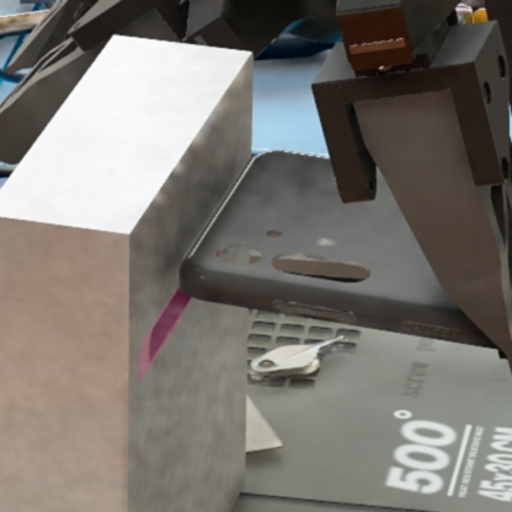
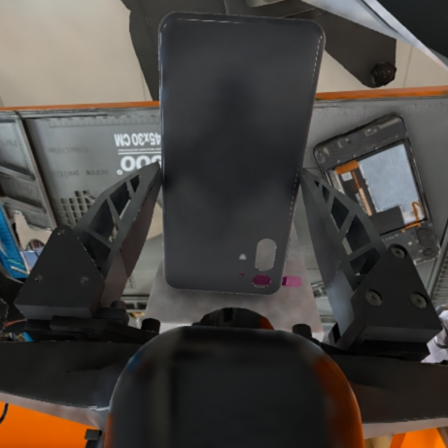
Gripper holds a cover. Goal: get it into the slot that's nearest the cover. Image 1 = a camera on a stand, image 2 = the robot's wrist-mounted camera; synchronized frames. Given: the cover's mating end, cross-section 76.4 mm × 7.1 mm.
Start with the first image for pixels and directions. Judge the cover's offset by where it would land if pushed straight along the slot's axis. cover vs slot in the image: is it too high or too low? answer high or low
high
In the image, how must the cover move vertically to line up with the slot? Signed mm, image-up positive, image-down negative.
-16.1 mm
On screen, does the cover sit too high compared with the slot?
Yes
